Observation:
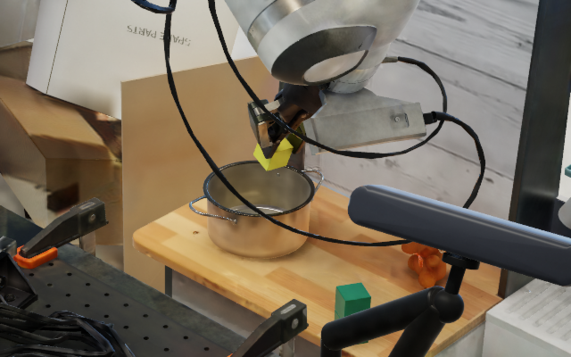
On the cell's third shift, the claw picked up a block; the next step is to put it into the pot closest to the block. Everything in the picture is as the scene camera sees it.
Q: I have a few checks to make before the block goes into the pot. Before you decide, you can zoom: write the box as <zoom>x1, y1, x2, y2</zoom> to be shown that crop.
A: <zoom>150, 60, 360, 270</zoom>
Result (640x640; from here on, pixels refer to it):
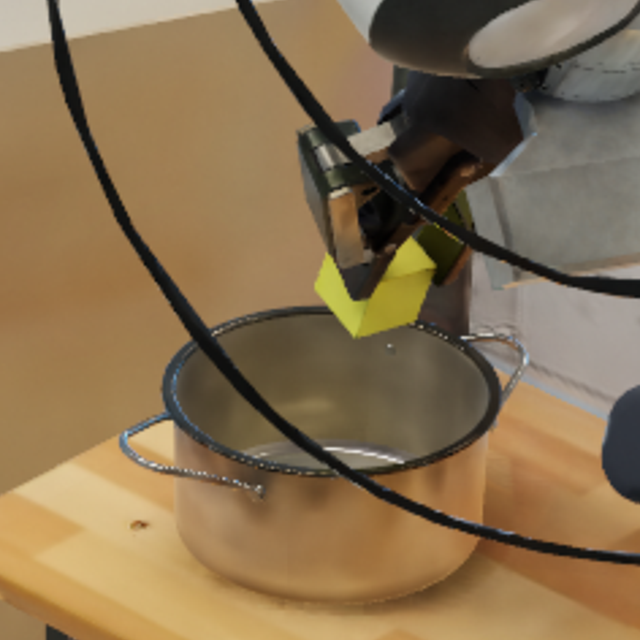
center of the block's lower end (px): [364, 305]
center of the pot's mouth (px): [332, 386]
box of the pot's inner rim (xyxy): [174, 310, 489, 467]
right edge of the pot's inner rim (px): [490, 391]
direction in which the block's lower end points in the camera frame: [-0.27, 0.70, 0.66]
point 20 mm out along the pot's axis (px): [333, 340]
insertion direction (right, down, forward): [-0.03, 0.87, 0.49]
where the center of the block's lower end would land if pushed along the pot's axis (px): [362, 377]
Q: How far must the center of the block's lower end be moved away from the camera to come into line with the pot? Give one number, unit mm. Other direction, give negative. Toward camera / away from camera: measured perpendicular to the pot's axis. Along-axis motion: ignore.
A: -8
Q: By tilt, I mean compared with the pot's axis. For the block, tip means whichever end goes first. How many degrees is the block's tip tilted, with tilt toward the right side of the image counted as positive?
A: -14.1°
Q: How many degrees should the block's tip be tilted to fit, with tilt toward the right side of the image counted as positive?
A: 14.1°
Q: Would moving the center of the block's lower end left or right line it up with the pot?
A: left
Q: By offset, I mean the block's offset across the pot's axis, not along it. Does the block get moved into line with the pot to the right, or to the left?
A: left
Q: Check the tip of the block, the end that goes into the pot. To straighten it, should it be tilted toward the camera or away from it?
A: Toward the camera
